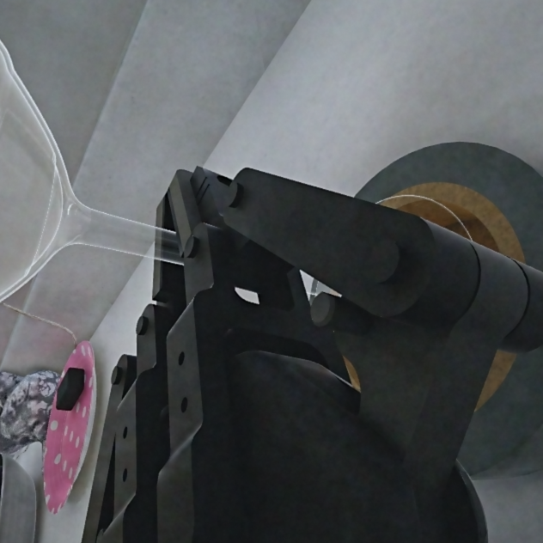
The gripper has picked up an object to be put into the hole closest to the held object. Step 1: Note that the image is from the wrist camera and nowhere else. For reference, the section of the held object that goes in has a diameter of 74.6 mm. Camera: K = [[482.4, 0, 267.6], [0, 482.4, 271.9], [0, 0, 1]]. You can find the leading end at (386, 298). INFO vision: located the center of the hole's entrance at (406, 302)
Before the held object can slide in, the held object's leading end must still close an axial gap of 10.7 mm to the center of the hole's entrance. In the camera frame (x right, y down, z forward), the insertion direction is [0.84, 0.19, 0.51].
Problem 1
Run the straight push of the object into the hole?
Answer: Yes. It's lined up and straight, so slide it straight in.
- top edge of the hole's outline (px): (430, 199)
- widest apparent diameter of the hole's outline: 215 px
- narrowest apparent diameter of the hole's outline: 168 px
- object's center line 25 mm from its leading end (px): (333, 286)
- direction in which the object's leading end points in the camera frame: [0.82, 0.19, 0.54]
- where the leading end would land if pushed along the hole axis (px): (407, 303)
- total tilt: 2°
